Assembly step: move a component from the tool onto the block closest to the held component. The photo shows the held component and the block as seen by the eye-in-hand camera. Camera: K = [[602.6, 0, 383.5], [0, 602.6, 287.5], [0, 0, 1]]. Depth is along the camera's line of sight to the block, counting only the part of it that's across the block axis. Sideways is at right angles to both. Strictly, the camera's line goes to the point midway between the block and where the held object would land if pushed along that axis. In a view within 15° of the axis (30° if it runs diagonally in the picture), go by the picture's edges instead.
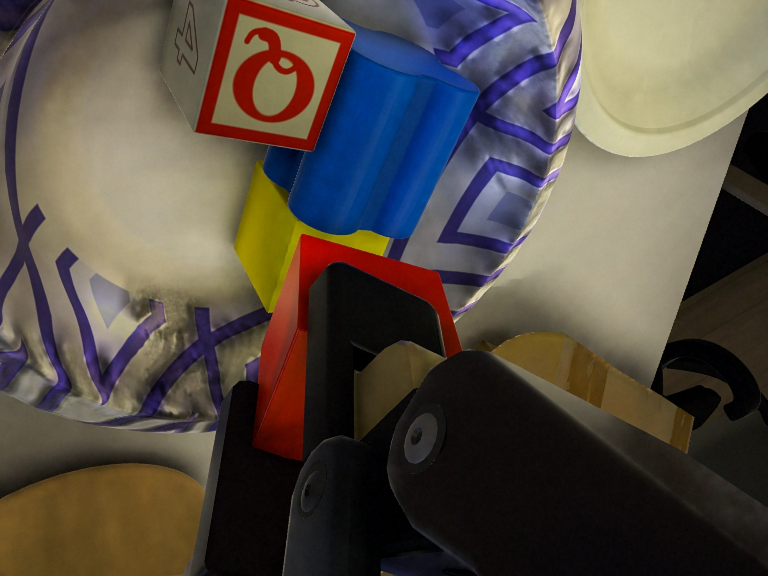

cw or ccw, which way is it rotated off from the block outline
cw

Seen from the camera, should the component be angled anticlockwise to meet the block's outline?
Yes

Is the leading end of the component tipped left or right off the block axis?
right

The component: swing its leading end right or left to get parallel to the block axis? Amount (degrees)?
left, 17 degrees

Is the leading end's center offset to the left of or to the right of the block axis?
left

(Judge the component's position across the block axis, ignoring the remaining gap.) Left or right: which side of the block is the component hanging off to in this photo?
left

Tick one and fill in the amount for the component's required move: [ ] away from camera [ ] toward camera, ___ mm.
Away from camera, 18 mm

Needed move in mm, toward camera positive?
-18 mm

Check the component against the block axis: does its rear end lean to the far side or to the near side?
near side

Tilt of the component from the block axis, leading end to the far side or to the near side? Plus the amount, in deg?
far side, 18 degrees
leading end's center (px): [348, 309]
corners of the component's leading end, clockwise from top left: [301, 232], [439, 271], [387, 373], [261, 345]
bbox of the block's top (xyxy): [266, 219, 397, 314]
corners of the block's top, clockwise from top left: [296, 219], [397, 223], [361, 309], [266, 314]
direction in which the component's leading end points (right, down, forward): [-0.09, -0.57, 0.82]
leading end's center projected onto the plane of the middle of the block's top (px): [296, 231]
